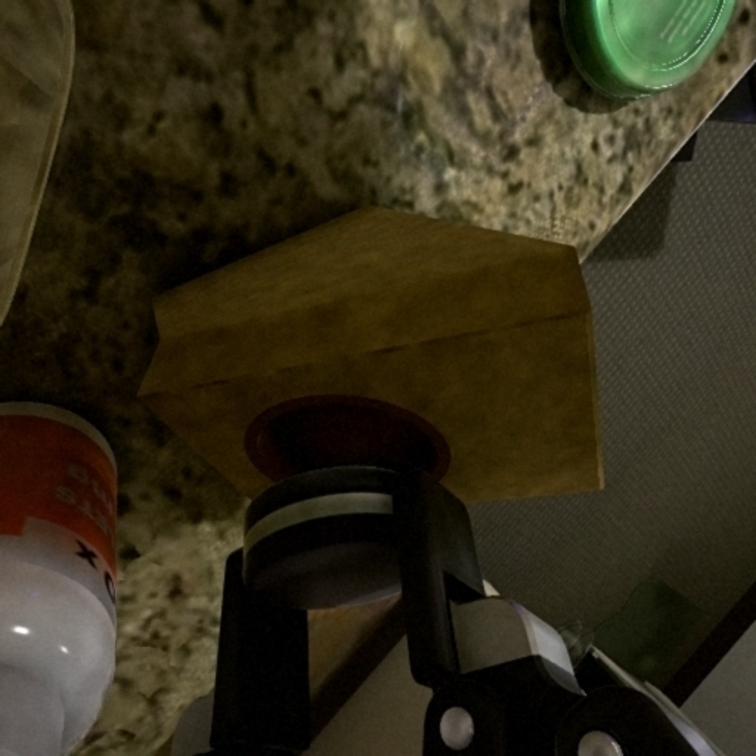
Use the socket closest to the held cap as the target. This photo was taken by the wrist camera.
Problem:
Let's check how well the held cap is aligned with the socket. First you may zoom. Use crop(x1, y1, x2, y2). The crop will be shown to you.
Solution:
crop(190, 280, 540, 630)
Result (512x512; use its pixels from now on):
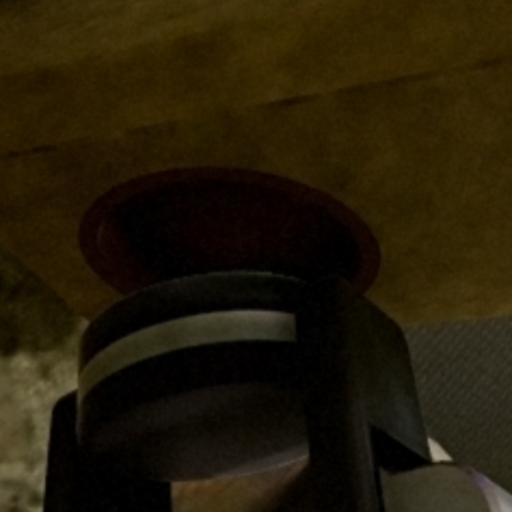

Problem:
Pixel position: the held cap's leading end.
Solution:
(214, 338)

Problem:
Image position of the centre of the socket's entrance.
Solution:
(229, 258)

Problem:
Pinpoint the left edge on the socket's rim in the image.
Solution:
(97, 244)

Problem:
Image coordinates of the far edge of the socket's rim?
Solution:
(222, 318)

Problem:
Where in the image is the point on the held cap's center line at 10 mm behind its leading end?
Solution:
(220, 402)

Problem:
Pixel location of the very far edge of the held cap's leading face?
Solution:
(208, 392)

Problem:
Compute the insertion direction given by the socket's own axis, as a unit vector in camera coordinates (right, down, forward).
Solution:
[0.06, -0.77, 0.63]

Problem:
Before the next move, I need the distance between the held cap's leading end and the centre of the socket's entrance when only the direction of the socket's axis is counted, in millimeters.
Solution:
12.9 mm

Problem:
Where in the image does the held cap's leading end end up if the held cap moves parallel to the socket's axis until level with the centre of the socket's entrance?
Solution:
(223, 264)

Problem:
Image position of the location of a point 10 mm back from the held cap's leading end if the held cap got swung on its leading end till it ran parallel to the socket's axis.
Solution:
(206, 403)

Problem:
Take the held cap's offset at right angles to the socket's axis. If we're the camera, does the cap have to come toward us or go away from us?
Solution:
toward us

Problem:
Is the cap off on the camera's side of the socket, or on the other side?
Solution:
the other side

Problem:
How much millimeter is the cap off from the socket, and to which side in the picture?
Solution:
0.9 mm to the left

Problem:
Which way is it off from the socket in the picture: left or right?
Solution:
Left

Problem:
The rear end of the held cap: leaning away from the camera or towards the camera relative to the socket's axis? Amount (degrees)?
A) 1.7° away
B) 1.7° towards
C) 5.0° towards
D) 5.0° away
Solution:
B

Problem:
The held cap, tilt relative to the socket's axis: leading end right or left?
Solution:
left

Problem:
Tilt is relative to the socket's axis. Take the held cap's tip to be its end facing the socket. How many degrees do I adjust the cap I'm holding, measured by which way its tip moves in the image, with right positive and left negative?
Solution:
11.7°
